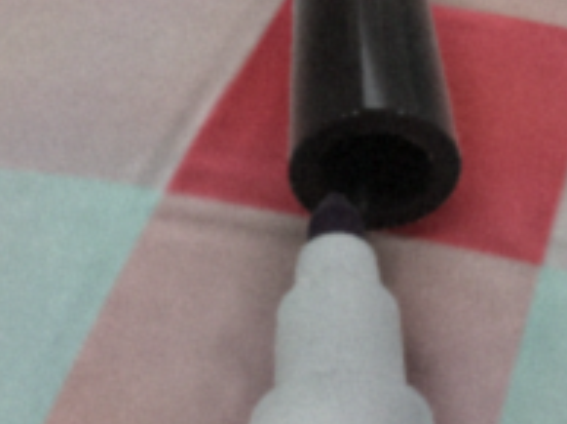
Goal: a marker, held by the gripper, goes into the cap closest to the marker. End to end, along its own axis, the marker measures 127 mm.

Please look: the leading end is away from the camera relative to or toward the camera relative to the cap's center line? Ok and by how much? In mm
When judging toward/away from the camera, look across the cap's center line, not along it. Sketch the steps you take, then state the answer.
Leading end at (335, 196), cap at (375, 175)
Gap along the axis ≈ 1.0 mm
Pushed straight in, it lands at (334, 189)
Its miss has a component of 11.3 px away from the camera
Scale that way ≈ 7.25 px/mm
Offset = 11.3 / 7.25 = 1.6 mm
=> away, 1.6 mm
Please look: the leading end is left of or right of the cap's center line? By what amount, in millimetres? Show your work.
Leading end at (335, 196), cap at (375, 175)
Gap along the axis ≈ 1.0 mm
Pushed straight in, it lands at (334, 189)
Its miss has a component of 41.3 px left
Scale that way ≈ 10.6 px/mm
Offset = 41.3 / 10.6 = 3.9 mm
=> left, 3.9 mm
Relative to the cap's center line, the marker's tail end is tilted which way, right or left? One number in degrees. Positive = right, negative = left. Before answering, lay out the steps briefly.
Leading end at (335, 196)
20 mm back along its center line: (339, 360)
If it were straight, that would be at (343, 366)
The difference has a component of 3.7 px left
At about 11.95 px/mm, that's 3.7 / 11.95 = 0.3 mm
Its tail end leans asin(0.3 / 20) = 1° that way, so its leading end points right
=> -1
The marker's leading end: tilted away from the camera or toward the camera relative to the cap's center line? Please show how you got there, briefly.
If it were straight, the marker would be seen about 46° from end-on
It's seen about 43° from end-on
Its tail end leans 46 - 43 = 3° toward the camera, so its leading end points away from the camera
=> away
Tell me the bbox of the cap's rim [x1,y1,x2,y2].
[317, 133, 432, 214]
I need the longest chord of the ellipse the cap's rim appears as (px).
116 px
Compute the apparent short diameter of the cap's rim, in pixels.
80 px
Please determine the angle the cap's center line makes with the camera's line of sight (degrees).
45 degrees
